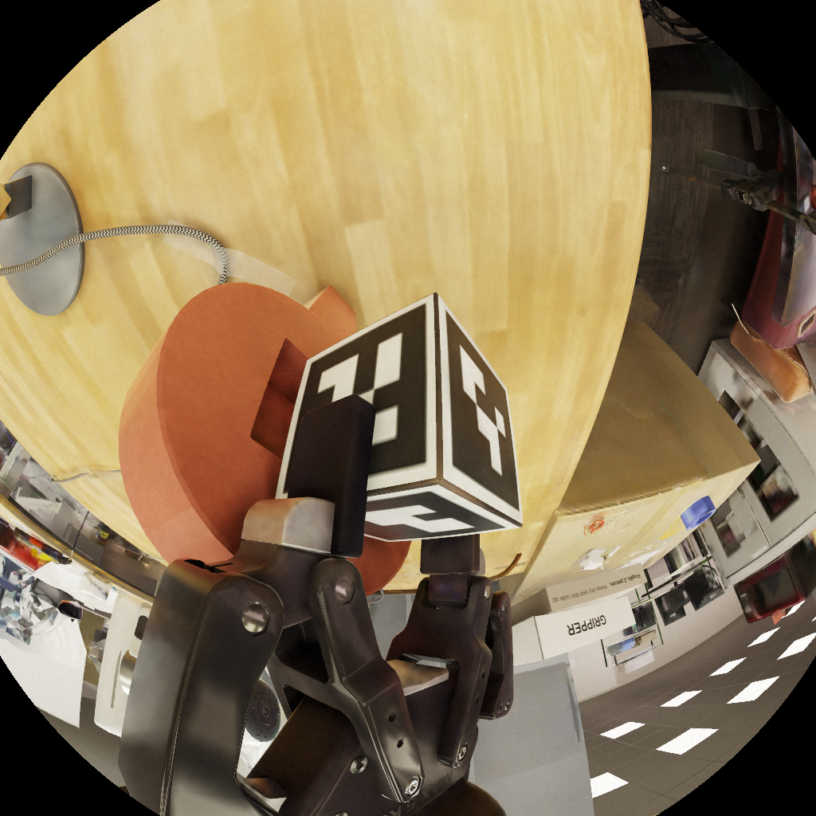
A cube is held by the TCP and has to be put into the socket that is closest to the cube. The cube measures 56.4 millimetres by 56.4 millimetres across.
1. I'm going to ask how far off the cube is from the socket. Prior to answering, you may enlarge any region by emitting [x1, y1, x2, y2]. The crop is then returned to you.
[110, 300, 570, 760]
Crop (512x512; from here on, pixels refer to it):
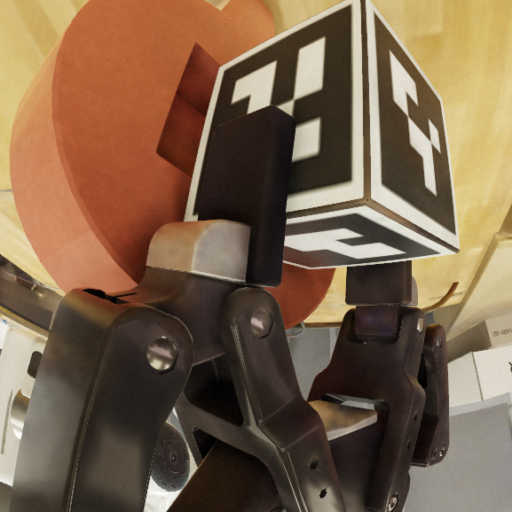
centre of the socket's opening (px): [236, 135]
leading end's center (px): [263, 174]
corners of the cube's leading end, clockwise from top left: [218, 66], [317, 137], [309, 269], [180, 231]
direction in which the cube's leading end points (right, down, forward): [-0.82, 0.28, 0.50]
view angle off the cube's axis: 48°
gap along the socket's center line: 8 mm
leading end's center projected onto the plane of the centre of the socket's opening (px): [247, 182]
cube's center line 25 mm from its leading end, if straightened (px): [324, 143]
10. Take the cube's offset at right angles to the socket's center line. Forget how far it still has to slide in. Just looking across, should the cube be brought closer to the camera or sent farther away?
farther away
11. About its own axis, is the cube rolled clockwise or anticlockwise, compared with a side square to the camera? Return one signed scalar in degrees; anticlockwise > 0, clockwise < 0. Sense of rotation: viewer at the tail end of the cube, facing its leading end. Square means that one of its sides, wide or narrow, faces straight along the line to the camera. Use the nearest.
-32
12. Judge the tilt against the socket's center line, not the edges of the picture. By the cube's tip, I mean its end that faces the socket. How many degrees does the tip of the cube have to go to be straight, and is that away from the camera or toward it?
11°, toward the camera
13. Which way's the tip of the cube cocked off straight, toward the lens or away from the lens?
Away
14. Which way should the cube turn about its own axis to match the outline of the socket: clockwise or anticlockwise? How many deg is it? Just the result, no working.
8° clockwise
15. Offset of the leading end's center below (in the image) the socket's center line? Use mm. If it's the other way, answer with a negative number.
+17
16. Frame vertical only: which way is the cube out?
Toward the bottom
